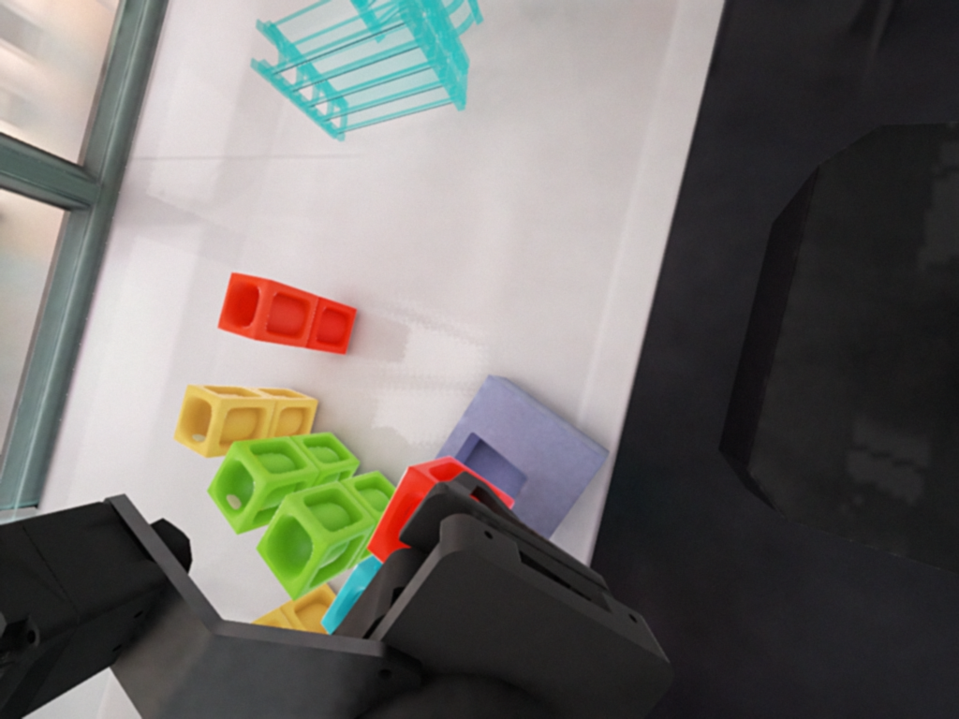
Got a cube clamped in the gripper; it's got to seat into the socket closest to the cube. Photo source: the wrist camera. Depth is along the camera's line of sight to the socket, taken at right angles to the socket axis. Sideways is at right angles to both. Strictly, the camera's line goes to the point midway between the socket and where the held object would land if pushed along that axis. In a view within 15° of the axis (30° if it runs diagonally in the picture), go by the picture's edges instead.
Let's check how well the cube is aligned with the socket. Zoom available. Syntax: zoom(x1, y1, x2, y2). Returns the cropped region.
zoom(360, 380, 620, 640)
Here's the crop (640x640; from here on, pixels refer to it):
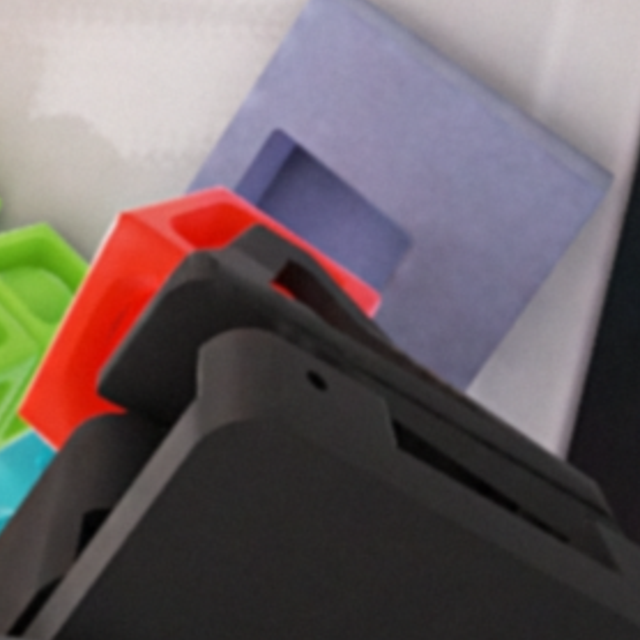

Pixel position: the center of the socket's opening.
(295, 250)

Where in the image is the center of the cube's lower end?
(253, 323)

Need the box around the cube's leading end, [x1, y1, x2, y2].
[134, 182, 385, 474]

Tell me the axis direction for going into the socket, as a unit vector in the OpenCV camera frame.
[0.39, 0.11, 0.92]

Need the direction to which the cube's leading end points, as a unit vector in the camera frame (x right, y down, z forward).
[0.35, 0.13, 0.93]

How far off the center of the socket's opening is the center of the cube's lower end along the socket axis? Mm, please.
34.9 mm

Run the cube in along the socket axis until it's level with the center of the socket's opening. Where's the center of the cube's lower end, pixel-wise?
(312, 285)

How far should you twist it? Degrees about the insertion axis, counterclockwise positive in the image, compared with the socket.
-6

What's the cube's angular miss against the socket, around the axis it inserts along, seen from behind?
6 degrees counterclockwise

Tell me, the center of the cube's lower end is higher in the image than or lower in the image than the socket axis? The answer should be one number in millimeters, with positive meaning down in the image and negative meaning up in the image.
9.6

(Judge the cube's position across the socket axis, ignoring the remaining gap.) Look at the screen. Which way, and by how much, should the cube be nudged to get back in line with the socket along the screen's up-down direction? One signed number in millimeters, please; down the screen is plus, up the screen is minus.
-9.6 mm
